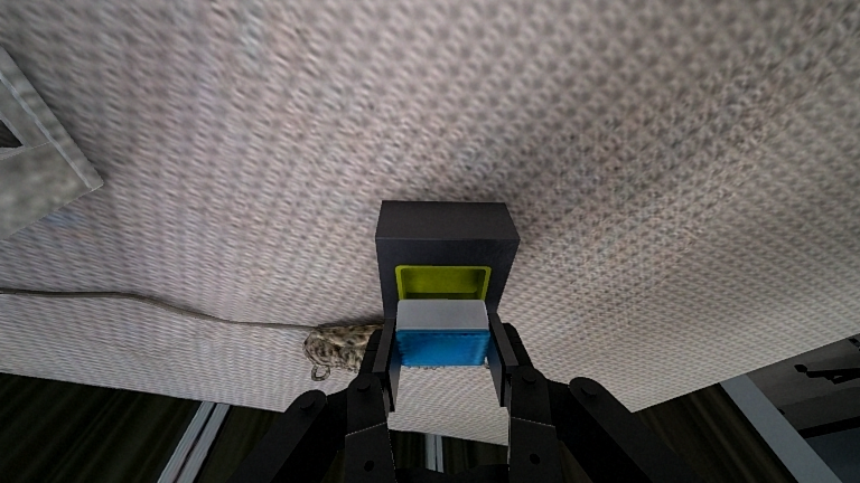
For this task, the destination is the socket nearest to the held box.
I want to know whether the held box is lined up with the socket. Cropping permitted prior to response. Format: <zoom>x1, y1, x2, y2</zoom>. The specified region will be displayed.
<zoom>350, 220, 530, 400</zoom>
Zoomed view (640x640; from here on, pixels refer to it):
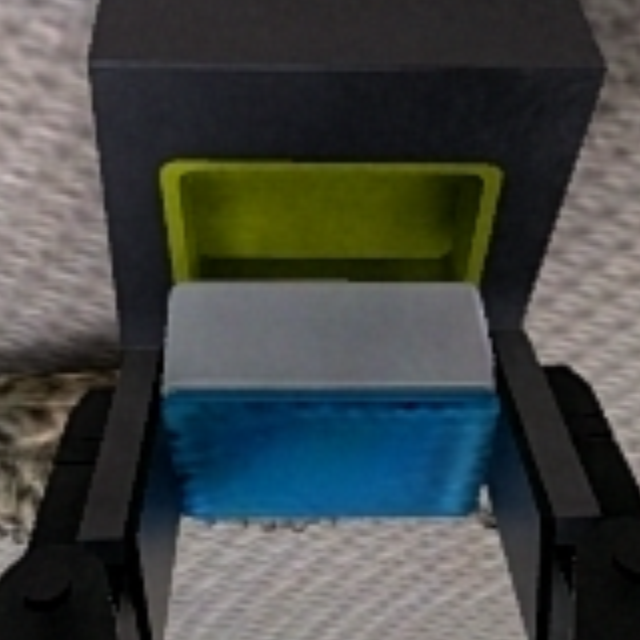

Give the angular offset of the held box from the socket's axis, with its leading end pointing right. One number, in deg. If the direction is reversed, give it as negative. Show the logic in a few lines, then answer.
Leading end at (323,343)
10 mm back along its center line: (326,402)
If it were straight, that would be at (327,402)
The difference has a component of 0.4 px left
At about 6.91 px/mm, that's 0.4 / 6.91 = 0.1 mm
Its rear end leans asin(0.1 / 10) = 1° that way, so its leading end points right
Answer: +1

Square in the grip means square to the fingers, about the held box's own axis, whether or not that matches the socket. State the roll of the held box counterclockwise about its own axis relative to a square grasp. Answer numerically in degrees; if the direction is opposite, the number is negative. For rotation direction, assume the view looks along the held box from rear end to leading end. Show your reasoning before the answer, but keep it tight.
Across its leading end, its midline runs from (176,342) to (469,343)
Square in the fingers, that would run from (177,350) to (470,335)
So it's rolled about 5° clockwise
Answer: -5

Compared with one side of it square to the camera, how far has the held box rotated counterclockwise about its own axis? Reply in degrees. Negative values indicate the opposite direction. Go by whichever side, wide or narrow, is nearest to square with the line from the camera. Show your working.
Across its leading end, its midline runs from (176,342) to (469,343)
Square to the camera, that would run from (177,350) to (470,335)
So it's rolled about 5° clockwise
Answer: -5

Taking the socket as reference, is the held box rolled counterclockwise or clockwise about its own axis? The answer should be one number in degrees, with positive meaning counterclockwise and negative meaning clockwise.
0

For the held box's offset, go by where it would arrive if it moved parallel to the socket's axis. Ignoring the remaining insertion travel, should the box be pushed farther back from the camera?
No.

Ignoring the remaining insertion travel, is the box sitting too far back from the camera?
Yes.

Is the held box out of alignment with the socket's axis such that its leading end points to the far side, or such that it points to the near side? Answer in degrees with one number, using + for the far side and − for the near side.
0

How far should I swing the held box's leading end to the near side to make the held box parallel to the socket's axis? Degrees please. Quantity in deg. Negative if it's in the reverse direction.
0

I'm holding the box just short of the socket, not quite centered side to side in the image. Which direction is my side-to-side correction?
Rightward.
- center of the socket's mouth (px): (329,246)
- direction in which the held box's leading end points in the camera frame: [-0.02, -0.65, 0.76]
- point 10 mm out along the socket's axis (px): (332,296)
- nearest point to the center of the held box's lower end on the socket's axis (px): (335,331)
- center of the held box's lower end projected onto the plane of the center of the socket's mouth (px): (317,258)
